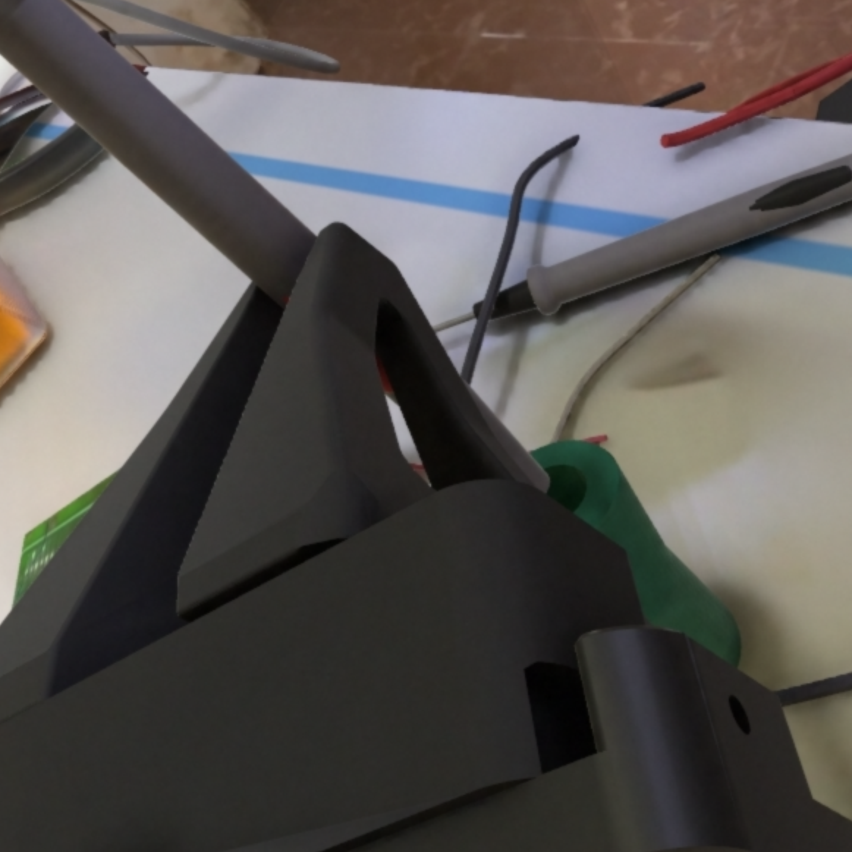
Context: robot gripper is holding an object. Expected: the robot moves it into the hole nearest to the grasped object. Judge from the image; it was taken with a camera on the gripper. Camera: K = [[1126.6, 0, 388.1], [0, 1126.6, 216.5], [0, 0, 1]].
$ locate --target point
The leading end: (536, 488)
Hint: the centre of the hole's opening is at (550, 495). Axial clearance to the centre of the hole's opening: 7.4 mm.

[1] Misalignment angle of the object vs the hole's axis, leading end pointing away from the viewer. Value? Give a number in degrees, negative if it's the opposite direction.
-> 2
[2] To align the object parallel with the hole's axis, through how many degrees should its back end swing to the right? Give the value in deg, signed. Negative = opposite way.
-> 12
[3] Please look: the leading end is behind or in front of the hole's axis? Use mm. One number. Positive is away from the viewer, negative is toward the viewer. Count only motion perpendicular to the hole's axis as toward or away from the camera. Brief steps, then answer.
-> Leading end at (536, 488), hole at (550, 495)
Gap along the axis ≈ 7.4 mm
Pushed straight in, it lands at (554, 516)
Its miss has a component of 20.4 px toward the viewer
Scale that way ≈ 3.94 px/mm
Offset = 20.4 / 3.94 = 5.2 mm
So: -5.2
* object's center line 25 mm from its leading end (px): (447, 407)
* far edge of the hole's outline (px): (535, 473)
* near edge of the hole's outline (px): (565, 518)
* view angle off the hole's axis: 49 degrees
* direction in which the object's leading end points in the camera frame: [0.63, 0.63, 0.45]
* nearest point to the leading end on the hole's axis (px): (532, 467)
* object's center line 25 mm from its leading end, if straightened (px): (470, 385)
